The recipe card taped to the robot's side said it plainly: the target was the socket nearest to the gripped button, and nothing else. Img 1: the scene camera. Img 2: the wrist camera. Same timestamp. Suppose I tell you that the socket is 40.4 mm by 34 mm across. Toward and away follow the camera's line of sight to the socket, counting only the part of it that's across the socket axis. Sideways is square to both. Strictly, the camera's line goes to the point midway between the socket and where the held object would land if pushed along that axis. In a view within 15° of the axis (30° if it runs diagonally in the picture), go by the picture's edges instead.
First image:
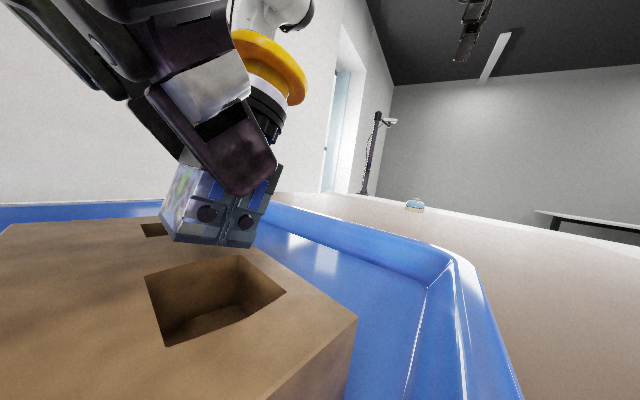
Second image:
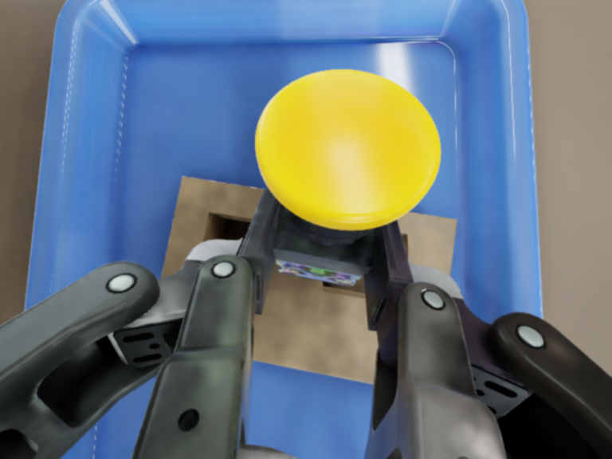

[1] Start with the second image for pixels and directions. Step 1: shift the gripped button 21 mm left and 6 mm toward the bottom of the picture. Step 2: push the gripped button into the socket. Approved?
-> No. That move goes the wrong way. Tilt the gripped button's back end 4° left and 16° toward the bottom of the picture, pivoting on its leading end. Shift the gripped button 21 mm right and 6 mm toward the bottom of the picture. Then push it straight in.
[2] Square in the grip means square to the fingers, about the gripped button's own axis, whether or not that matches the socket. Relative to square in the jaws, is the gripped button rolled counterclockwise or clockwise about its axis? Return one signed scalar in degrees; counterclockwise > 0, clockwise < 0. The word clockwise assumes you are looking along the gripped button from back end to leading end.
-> -3
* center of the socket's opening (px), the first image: [216, 284]
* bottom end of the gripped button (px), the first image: [203, 232]
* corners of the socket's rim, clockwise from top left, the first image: [142, 273], [238, 252], [291, 295], [167, 356]
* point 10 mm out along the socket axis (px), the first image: [218, 257]
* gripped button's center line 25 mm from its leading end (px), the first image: [226, 177]
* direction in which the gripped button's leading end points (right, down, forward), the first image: [-0.34, 0.94, -0.07]
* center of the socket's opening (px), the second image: [365, 262]
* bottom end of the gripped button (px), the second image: [320, 249]
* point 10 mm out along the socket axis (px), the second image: [368, 263]
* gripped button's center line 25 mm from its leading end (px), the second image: [325, 229]
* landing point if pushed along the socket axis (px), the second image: [320, 250]
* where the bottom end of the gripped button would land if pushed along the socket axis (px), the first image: [202, 258]
